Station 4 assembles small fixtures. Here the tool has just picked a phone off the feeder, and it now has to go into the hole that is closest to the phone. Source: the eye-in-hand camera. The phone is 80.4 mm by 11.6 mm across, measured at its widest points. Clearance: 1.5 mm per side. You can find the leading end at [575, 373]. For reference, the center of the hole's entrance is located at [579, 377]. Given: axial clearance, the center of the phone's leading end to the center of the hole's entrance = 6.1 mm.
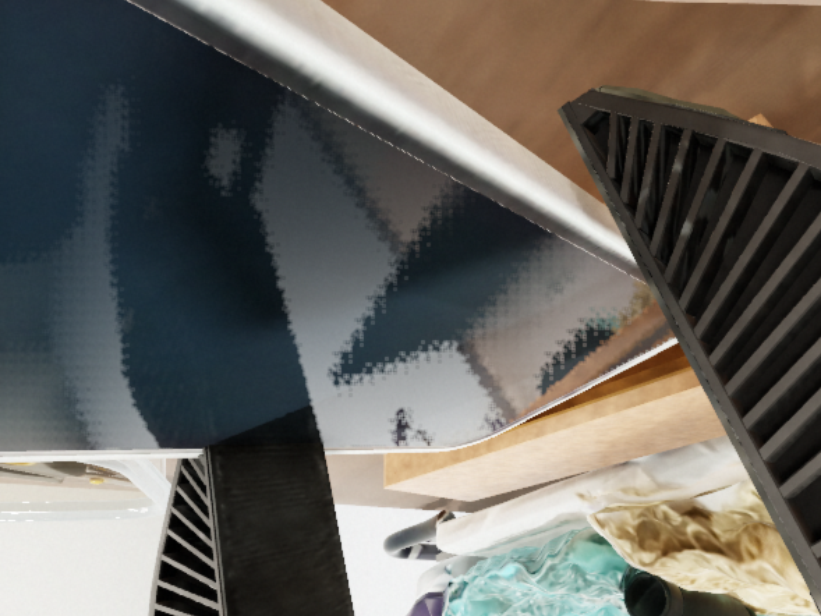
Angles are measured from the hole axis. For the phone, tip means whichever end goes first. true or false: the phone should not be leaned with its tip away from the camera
true

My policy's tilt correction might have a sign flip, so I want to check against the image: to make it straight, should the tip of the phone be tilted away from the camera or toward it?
The tip should be tilted toward the camera.

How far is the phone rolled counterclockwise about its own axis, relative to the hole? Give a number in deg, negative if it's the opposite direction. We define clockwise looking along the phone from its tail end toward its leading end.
9.4

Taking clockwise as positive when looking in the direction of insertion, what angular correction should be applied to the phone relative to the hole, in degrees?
9.4°

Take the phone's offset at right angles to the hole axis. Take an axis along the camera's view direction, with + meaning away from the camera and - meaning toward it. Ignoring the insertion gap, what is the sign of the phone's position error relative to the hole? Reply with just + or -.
-

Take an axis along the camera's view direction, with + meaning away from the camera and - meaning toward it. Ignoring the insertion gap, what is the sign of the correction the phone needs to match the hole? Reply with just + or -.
+

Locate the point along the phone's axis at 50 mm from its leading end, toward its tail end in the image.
[462, 351]

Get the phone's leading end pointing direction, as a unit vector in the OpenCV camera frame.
[0.60, 0.19, 0.78]

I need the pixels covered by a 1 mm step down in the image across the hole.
3.7

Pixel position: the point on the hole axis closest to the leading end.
[564, 372]

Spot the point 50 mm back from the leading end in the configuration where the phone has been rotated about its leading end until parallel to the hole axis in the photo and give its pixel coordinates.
[430, 317]

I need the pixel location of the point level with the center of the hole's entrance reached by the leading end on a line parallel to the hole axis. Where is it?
[589, 378]

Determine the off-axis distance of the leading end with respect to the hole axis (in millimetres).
3 mm
